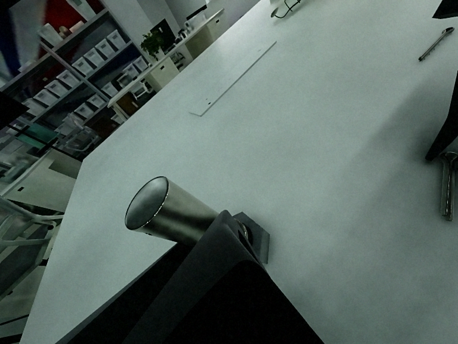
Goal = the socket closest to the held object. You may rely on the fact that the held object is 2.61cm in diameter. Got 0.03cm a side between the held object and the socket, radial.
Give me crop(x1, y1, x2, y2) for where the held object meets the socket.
crop(80, 120, 280, 320)
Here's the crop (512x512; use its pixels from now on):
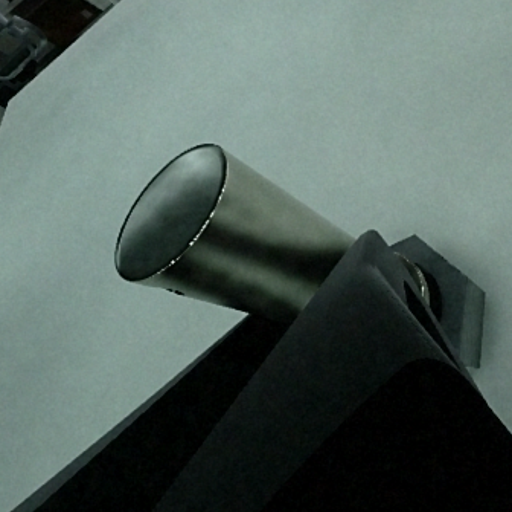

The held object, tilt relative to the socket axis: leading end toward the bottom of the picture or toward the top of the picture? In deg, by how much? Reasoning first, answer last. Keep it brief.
Leading end at [383, 303]
50 mm back along its center line: [244, 239]
If it were straight, that would be at [244, 248]
The difference has a component of 8.1 px toward the top of the picture
At about 6.89 px/mm, that's 8.1 / 6.89 = 1.2 mm
Its rear end leans asin(1.2 / 50) = 1° that way, so its leading end points toward the bottom of the picture
=> 1° down

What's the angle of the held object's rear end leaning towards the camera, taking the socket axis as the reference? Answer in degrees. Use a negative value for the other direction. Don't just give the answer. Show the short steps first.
Leading end at [383, 303]
50 mm back along its center line: [244, 239]
If it were straight, that would be at [244, 248]
The difference has a component of 3.9 px further from the camera
At about 4.09 px/mm, that's 3.9 / 4.09 = 1.0 mm
Its rear end leans asin(1.0 / 50) = 1° that way, so its leading end points nearer to the camera
=> -1

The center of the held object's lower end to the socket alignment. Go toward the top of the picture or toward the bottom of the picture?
up

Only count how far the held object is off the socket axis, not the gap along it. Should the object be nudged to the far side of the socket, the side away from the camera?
Yes

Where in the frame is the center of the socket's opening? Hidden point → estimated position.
[401, 305]

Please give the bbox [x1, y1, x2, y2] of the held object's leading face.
[340, 253, 430, 363]

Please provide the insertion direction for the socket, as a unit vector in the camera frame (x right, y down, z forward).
[0.44, 0.53, 0.72]

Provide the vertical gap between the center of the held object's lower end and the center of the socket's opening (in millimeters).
20.6

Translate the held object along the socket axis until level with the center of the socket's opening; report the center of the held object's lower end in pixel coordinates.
[413, 315]
